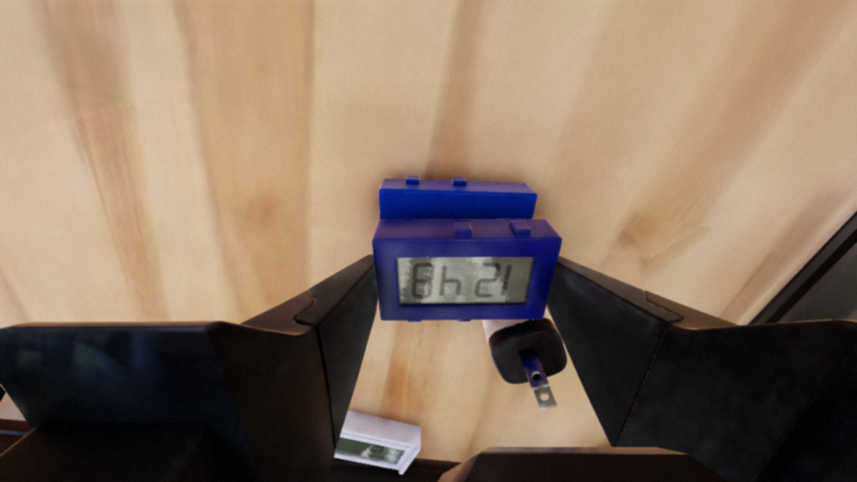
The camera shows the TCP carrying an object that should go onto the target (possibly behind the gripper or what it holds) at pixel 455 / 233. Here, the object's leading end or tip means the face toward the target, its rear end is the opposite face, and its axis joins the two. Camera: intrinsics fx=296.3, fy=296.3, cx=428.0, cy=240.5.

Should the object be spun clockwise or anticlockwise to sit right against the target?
clockwise

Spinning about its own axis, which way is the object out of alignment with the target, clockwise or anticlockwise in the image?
It's out anticlockwise.

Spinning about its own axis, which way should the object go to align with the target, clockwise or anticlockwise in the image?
It should go clockwise.

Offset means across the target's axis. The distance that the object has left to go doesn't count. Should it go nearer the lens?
Yes

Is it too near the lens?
No

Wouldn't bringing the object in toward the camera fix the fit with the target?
Yes
